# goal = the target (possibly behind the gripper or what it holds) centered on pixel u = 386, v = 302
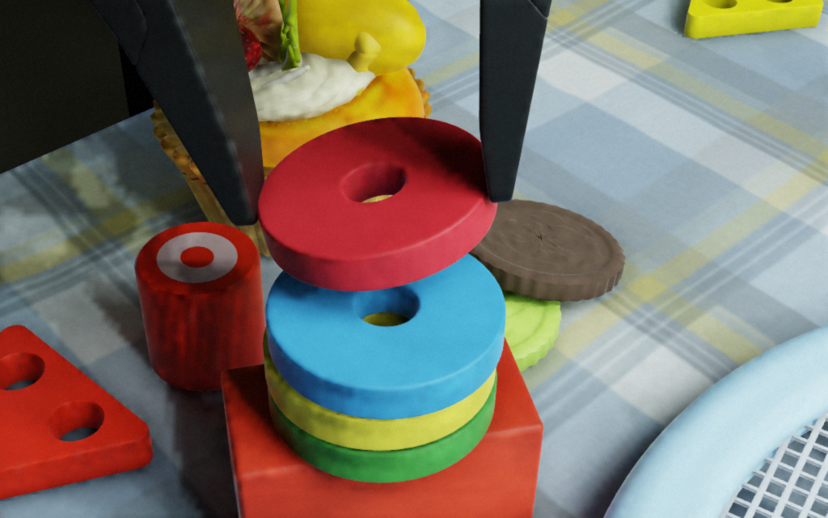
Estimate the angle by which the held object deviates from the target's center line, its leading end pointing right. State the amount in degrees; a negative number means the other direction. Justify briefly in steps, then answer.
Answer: Leading end at (381, 215)
10 mm back along its center line: (371, 172)
If it were straight, that would be at (381, 171)
The difference has a component of 10.1 px left
At about 5.5 px/mm, that's 10.1 / 5.5 = 1.8 mm
Its upper end leans asin(1.8 / 10) = 10° that way, so its leading end points right
Answer: +10

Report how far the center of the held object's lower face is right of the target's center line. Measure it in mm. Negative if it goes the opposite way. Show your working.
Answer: Leading end at (381, 215), target at (386, 302)
Gap along the axis ≈ 9.5 mm
Pushed straight on, it lands at (381, 255)
Its miss has a component of 5.1 px left
Scale that way ≈ 5.33 px/mm
Offset = 5.1 / 5.33 = 1.0 mm
Answer: -1.0

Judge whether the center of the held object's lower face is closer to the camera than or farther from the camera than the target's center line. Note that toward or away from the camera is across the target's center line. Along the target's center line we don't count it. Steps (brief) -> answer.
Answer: Leading end at (381, 215), target at (386, 302)
Gap along the axis ≈ 9.5 mm
Pushed straight on, it lands at (381, 255)
Its miss has a component of 47.2 px farther from the camera
Scale that way ≈ 3.4 px/mm
Offset = 47.2 / 3.4 = 13.9 mm
Answer: Farther

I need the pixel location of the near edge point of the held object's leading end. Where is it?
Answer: (380, 291)

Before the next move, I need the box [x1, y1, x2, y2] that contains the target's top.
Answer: [265, 229, 506, 388]

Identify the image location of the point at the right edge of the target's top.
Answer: (507, 303)

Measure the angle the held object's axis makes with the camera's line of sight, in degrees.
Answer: 54°

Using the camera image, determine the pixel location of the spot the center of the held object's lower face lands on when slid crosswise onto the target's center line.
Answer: (386, 262)
